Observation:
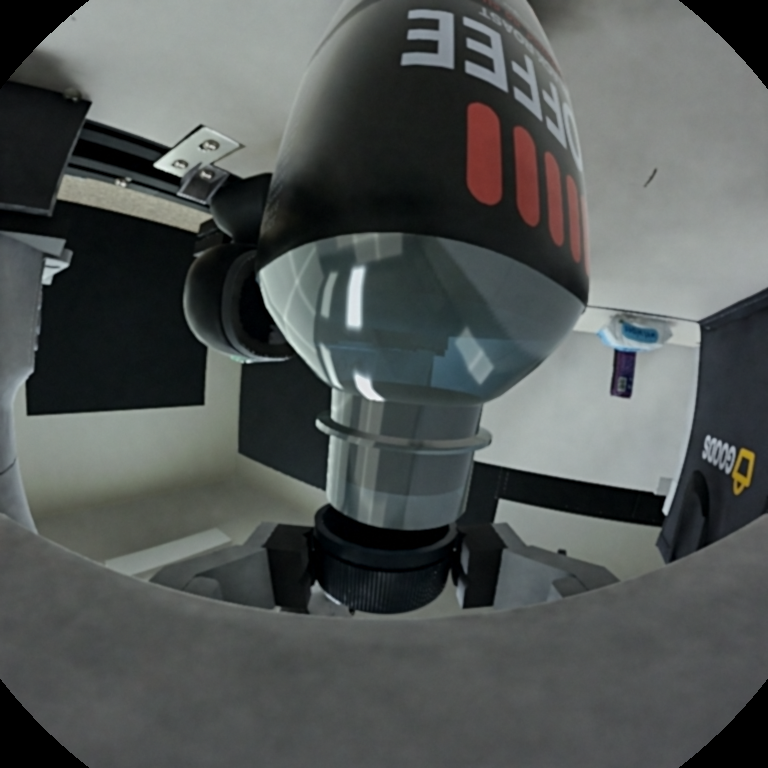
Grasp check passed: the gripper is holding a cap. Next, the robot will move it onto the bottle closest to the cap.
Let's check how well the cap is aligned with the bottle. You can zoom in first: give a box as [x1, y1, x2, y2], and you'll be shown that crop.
[240, 380, 530, 670]
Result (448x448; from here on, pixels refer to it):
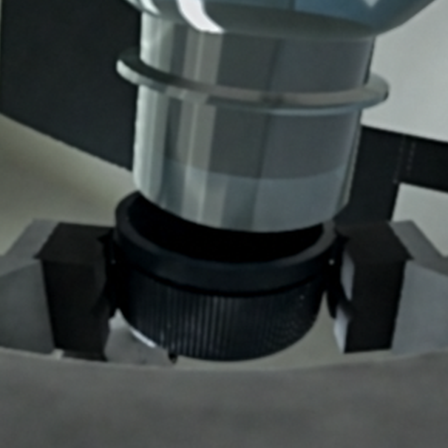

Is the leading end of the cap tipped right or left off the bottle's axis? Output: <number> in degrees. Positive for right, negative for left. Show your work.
Leading end at [225, 216]
10 mm back along its center line: [221, 264]
If it were straight, that would be at [219, 262]
The difference has a component of 1.5 px right
At about 5.48 px/mm, that's 1.5 / 5.48 = 0.3 mm
Its rear end leans asin(0.3 / 10) = 2° that way, so its leading end points left
Answer: -2

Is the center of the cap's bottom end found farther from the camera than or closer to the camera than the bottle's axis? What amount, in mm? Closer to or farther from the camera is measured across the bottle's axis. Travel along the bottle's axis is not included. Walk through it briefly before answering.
Leading end at [225, 216], bottle at [241, 179]
Gap along the axis ≈ 11.7 mm
Pushed straight on, it lands at [232, 155]
Its miss has a component of 22.0 px farther from the camera
Scale that way ≈ 2.31 px/mm
Offset = 22.0 / 2.31 = 9.5 mm
Answer: Farther, 9.5 mm
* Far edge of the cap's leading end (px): [231, 179]
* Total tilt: 4 degrees
